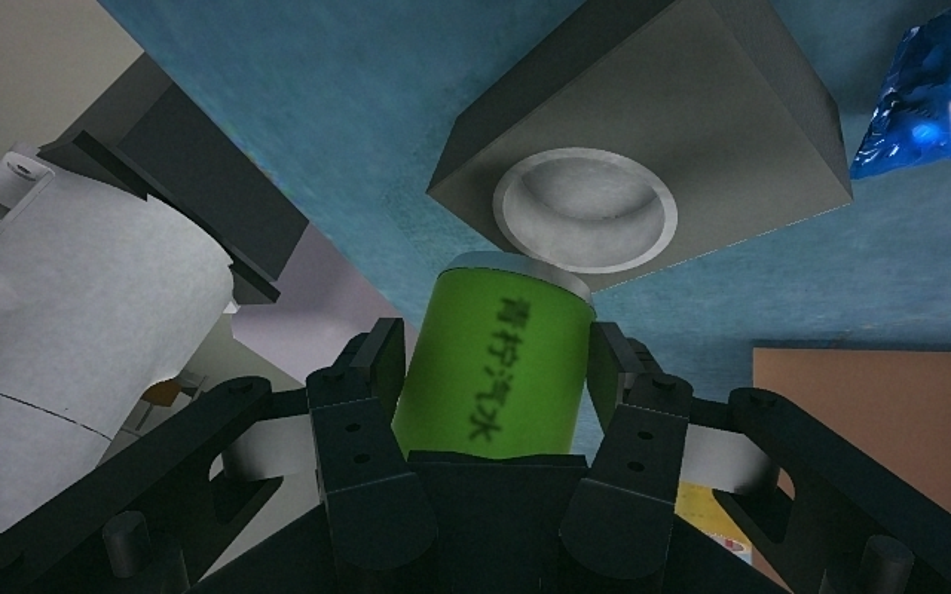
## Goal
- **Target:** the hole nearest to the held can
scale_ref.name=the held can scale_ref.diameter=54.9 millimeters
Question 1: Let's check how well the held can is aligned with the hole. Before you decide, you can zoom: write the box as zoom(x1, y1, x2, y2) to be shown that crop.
zoom(330, 20, 780, 470)
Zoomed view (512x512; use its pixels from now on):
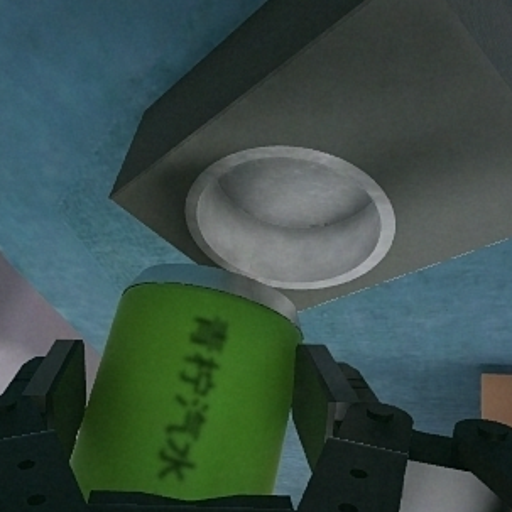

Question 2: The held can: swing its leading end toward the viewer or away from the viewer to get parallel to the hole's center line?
away

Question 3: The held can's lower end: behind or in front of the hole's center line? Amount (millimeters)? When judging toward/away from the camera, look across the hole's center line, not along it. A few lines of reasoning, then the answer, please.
Leading end at (216, 299), hole at (285, 227)
Gap along the axis ≈ 33.5 mm
Pushed straight in, it lands at (237, 216)
Its miss has a component of 1.5 px toward the viewer
Scale that way ≈ 2.07 px/mm
Offset = 1.5 / 2.07 = 0.7 mm
Final answer: 0.7 mm in front

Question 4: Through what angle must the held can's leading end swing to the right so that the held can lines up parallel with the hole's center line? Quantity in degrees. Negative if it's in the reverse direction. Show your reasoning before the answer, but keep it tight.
Leading end at (216, 299)
50 mm back along its center line: (173, 466)
If it were straight, that would be at (176, 457)
The difference has a component of 3.1 px to the left
At about 3.78 px/mm, that's 3.1 / 3.78 = 0.8 mm
Its rear end leans asin(0.8 / 50) = 1° that way, so its leading end points to the right
Final answer: -1

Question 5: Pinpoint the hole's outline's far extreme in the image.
(270, 279)

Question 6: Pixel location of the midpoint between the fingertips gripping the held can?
(188, 379)

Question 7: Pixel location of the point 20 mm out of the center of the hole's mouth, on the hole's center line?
(275, 276)

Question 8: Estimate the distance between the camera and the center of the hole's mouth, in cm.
19.6 cm

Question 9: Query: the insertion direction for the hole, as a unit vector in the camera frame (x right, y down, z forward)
[0.25, -0.82, 0.51]

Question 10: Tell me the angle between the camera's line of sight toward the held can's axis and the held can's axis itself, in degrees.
71
